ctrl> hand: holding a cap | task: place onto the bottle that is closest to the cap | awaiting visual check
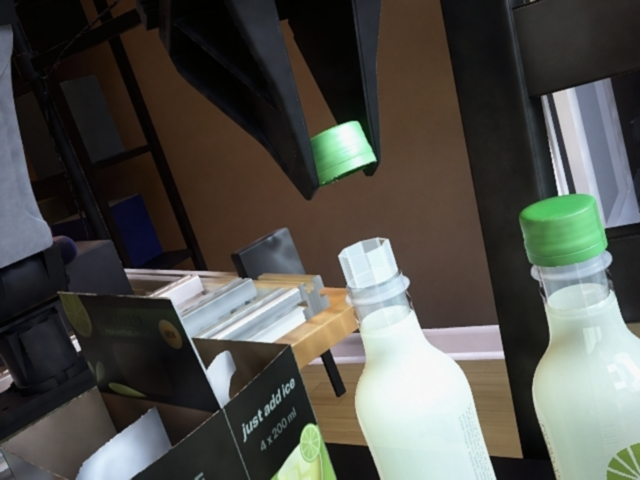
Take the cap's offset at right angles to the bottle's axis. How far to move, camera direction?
4.2 mm away from the camera.
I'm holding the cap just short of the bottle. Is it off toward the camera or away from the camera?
It's off toward the camera.
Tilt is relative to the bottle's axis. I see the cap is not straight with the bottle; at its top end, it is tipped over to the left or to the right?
It is tipped to the left.
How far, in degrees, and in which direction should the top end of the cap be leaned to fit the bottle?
6° to the right
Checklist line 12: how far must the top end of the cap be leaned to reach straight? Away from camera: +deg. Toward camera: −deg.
-12°
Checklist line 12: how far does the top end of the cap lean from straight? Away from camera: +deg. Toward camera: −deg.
12°
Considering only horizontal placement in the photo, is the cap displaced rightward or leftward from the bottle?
It's displaced rightward.
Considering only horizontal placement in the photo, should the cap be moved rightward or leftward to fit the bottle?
It should be moved leftward.
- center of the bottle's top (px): (363,247)
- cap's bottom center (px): (345,175)
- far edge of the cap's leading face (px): (346,176)
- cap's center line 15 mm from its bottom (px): (329,138)
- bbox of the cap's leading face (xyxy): [313, 160, 376, 189]
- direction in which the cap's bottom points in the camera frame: [0.40, 0.92, 0.02]
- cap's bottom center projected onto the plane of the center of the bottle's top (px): (368,248)
